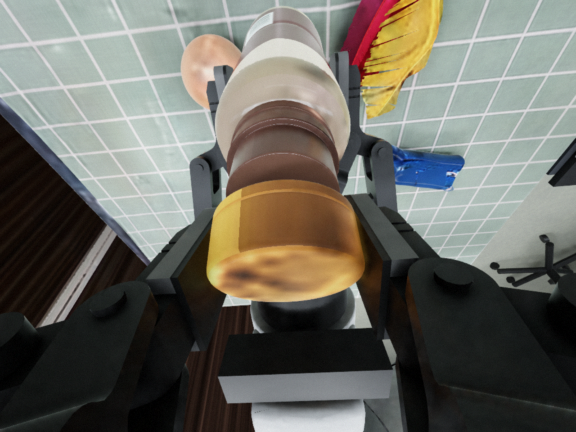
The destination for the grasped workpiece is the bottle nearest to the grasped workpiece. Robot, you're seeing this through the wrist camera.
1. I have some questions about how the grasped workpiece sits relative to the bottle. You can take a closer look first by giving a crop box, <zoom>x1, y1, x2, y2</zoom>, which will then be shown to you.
<zoom>200, 110, 410, 320</zoom>
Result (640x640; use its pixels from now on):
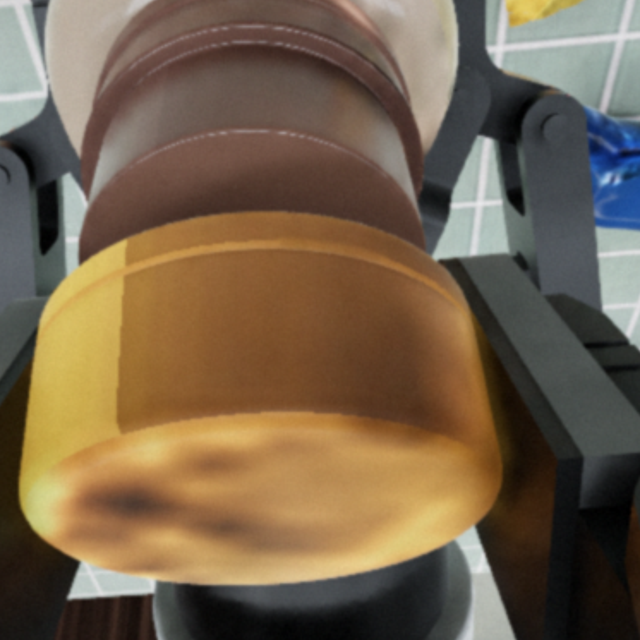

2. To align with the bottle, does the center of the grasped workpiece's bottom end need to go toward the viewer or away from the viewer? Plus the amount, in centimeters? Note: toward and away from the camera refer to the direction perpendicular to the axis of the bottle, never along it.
Toward, 0.22 cm

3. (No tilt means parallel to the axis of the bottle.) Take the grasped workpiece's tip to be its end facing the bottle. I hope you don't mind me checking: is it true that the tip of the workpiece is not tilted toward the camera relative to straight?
No

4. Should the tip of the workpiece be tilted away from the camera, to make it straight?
Yes

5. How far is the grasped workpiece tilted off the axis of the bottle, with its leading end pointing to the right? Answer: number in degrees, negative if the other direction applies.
-1

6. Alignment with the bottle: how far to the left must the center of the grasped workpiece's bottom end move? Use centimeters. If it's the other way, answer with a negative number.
0.02
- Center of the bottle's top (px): (252, 280)
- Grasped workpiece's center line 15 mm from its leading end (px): (263, 507)
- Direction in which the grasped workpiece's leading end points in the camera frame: [-0.05, -0.82, 0.56]
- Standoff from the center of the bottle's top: 0.78 cm
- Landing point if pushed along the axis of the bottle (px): (255, 296)
